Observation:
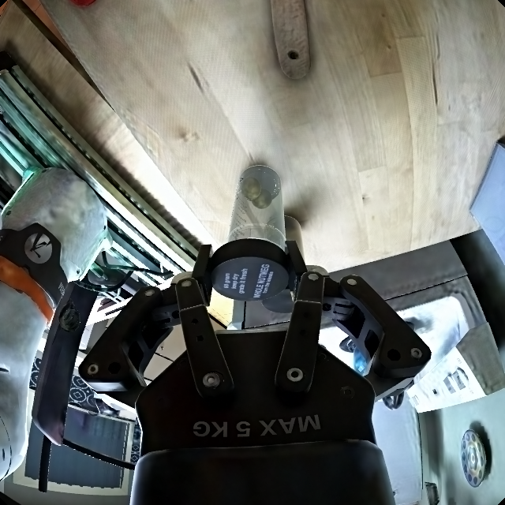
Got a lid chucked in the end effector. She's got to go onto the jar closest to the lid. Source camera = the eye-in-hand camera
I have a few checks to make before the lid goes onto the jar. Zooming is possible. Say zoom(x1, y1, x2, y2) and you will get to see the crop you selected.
zoom(200, 170, 330, 300)
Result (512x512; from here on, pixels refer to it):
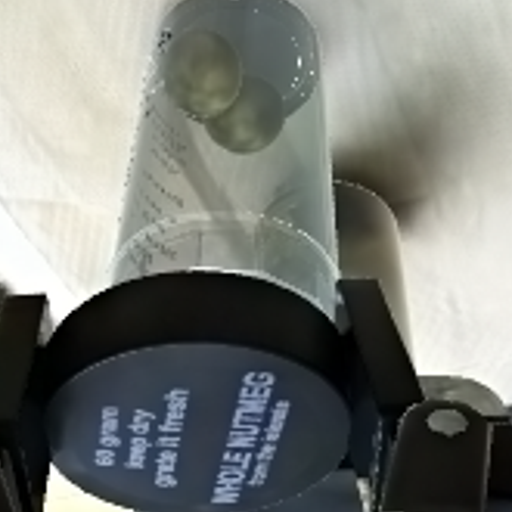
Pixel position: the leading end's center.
(196, 374)
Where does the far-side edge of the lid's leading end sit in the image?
(193, 457)
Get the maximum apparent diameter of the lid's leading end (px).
304
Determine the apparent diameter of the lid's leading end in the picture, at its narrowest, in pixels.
186
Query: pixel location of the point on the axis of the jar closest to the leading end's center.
(220, 422)
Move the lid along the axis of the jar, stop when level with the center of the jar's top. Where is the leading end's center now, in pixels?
(200, 301)
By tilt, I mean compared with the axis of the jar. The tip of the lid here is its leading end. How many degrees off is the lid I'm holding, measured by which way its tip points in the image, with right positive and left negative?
-4°
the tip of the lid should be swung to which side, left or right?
right
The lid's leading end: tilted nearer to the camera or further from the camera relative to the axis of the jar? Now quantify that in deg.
1° nearer
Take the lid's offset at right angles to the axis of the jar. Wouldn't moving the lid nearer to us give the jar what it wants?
No
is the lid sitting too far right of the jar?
no
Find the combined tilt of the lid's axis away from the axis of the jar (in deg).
4
